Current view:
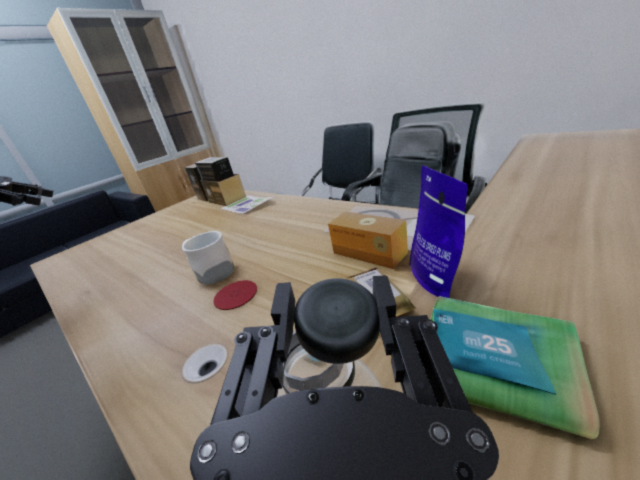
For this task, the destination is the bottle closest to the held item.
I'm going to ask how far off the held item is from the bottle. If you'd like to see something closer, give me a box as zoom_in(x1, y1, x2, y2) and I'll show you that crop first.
zoom_in(200, 210, 430, 440)
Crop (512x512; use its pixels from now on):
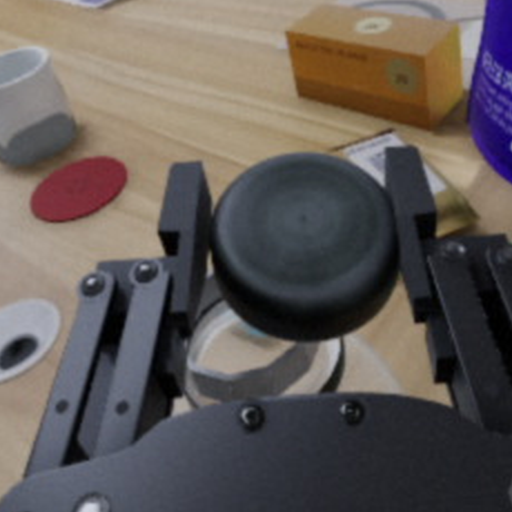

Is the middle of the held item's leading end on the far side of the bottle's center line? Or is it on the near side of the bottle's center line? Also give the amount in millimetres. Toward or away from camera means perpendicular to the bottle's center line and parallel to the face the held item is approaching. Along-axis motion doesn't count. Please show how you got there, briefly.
Leading end at (305, 252), bottle at (242, 312)
Gap along the axis ≈ 16.8 mm
Pushed straight on, it lands at (316, 304)
Its miss has a component of 13.7 px to the near side
Scale that way ≈ 3.35 px/mm
Offset = 13.7 / 3.35 = 4.1 mm
Answer: 4.1 mm to the near side

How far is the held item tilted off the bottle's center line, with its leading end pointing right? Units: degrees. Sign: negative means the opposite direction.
-4

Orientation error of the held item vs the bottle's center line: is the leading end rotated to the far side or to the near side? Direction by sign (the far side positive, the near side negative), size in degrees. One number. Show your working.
Leading end at (305, 252)
10 mm back along its center line: (304, 226)
If it were straight, that would be at (297, 219)
The difference has a component of 7.6 px to the near side
At about 3.22 px/mm, that's 7.6 / 3.22 = 2.4 mm
Its top leans asin(2.4 / 10) = 14° that way, so its leading end points to the far side
Answer: 14
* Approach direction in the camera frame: [0.19, 0.86, 0.47]
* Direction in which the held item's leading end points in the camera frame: [0.07, 0.75, 0.65]
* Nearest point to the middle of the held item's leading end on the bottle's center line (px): (227, 261)
